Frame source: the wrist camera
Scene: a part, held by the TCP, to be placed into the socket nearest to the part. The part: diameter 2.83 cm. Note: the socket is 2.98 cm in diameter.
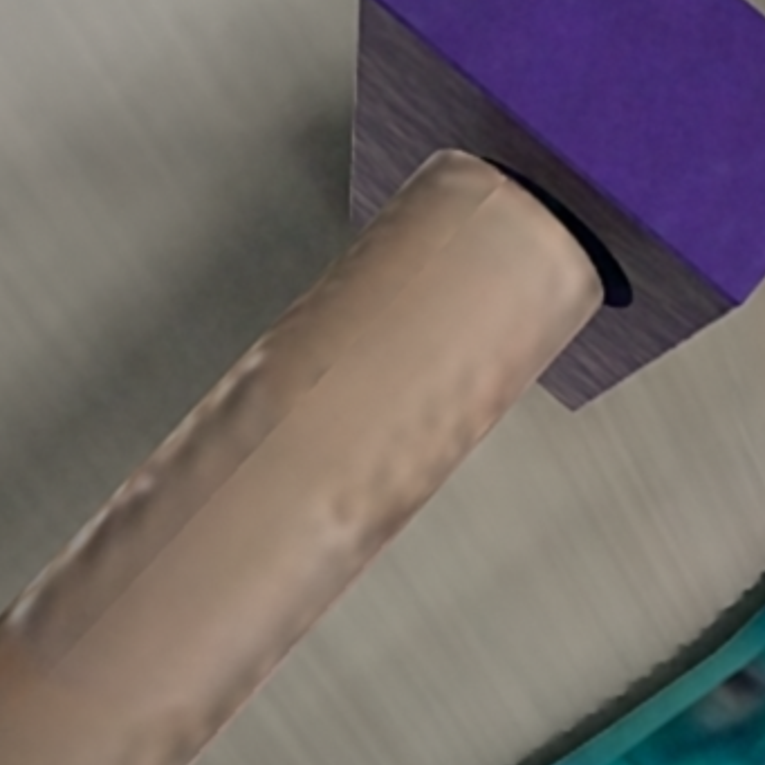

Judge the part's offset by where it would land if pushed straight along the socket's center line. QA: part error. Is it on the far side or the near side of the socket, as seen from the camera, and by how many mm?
Near side, 14.2 mm

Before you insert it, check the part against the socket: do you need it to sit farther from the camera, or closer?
Farther
